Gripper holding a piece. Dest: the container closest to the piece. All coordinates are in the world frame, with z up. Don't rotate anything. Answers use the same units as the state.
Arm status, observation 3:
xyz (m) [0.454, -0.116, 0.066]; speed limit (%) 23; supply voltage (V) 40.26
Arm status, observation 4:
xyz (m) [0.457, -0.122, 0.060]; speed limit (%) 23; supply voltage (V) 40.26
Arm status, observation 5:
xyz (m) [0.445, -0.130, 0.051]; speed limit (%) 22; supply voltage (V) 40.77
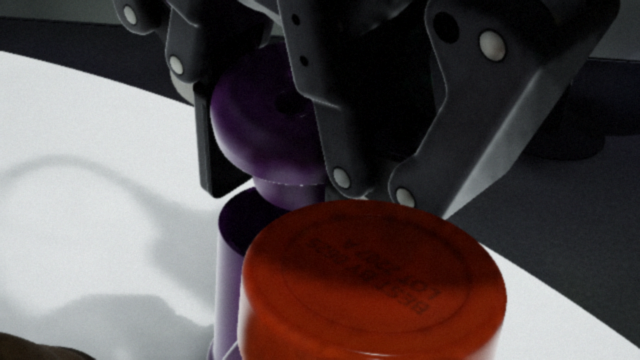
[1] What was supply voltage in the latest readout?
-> 40.77 V
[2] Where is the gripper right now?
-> [0.445, -0.130, 0.051]
